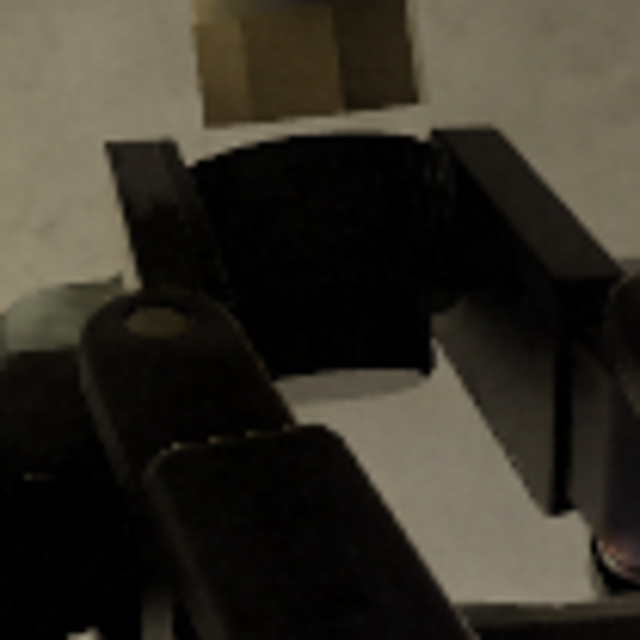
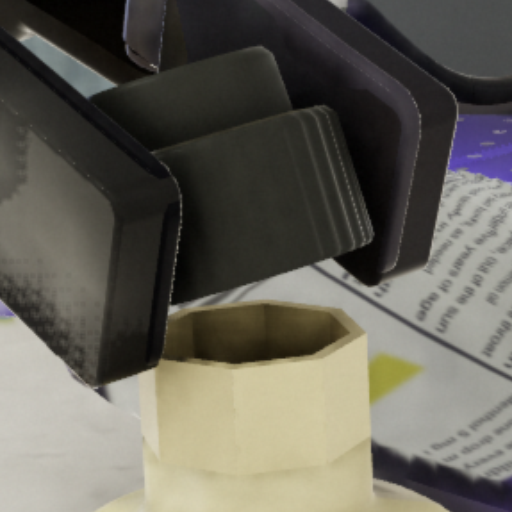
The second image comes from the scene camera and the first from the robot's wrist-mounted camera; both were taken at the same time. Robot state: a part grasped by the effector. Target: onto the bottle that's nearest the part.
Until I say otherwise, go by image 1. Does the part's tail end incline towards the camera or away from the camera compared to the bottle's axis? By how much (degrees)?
19 degrees towards
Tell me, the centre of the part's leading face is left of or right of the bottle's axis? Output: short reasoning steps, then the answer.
Leading end at (306, 174), bottle at (317, 115)
Gap along the axis ≈ 5.6 mm
Pushed straight on, it lands at (299, 117)
Its miss has a component of 18.1 px left
Scale that way ≈ 10.34 px/mm
Offset = 18.1 / 10.34 = 1.8 mm
So: left
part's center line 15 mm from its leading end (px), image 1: (327, 327)
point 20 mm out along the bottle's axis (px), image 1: (343, 321)
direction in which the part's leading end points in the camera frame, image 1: [-0.07, -0.92, 0.38]
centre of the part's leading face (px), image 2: (236, 280)
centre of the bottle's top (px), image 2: (249, 332)
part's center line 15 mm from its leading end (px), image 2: (191, 128)
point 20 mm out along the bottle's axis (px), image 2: (239, 128)
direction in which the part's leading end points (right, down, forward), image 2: [0.29, 0.96, -0.04]
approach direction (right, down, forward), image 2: [0.06, 0.98, 0.20]
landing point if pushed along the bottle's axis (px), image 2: (239, 337)
